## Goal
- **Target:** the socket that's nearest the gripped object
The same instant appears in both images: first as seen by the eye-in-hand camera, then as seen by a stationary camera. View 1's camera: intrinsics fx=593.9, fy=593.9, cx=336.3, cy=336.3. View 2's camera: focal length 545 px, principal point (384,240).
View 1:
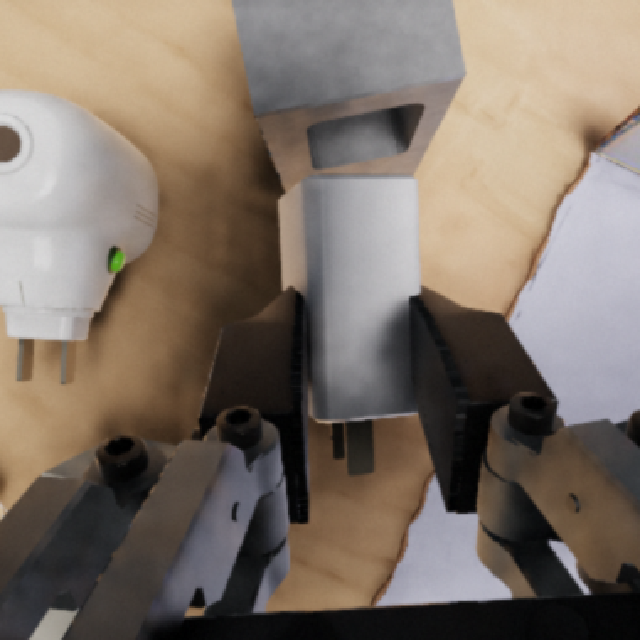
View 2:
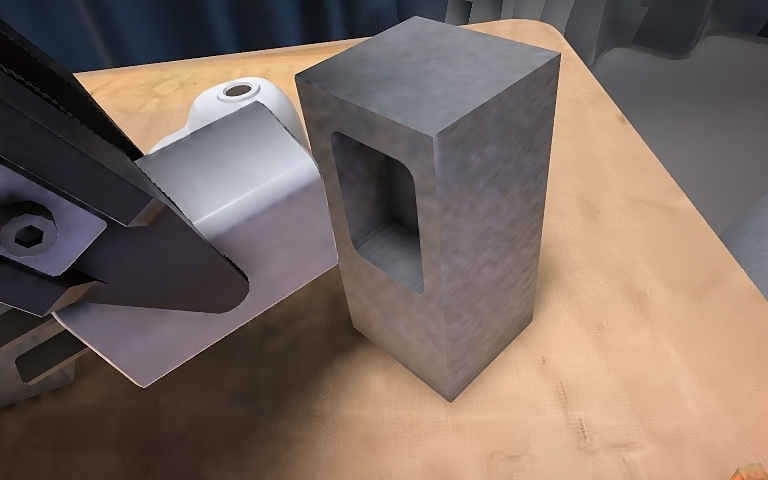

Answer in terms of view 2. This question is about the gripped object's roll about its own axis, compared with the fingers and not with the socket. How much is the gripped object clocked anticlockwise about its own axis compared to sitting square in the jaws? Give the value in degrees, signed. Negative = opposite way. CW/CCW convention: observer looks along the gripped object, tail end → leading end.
-12.8
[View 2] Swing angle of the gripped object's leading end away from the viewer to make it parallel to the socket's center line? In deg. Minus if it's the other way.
9.7
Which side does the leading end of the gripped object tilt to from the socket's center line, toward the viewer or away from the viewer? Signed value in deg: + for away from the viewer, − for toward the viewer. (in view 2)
-9.7
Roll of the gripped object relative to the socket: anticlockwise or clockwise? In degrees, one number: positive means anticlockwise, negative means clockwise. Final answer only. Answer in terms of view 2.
-14.1
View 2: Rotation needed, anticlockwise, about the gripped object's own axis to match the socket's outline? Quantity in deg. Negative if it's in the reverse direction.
14.1
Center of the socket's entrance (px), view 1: (362,140)
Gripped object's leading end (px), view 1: (341,186)
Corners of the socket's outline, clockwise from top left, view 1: (305,124), (428,100), (406,153), (312,171)
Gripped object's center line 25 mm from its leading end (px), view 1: (345,302)
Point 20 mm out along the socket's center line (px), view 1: (378,224)
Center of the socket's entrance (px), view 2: (378,216)
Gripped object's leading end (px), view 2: (303,186)
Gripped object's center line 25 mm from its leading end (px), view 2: (194,249)
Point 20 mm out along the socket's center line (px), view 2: (309,264)
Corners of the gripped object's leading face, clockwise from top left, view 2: (256,90), (323,163), (343,267), (289,202)
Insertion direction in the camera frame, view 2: [0.72, -0.53, 0.46]
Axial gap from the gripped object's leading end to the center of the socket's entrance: 12.4 mm
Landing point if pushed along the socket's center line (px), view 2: (347,159)
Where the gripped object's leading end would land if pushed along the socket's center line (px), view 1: (330,129)
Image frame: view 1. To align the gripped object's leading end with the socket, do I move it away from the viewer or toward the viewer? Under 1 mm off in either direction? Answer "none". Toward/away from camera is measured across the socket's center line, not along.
Away
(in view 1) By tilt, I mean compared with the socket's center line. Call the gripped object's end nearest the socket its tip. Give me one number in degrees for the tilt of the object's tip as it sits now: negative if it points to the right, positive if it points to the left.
-9.0°
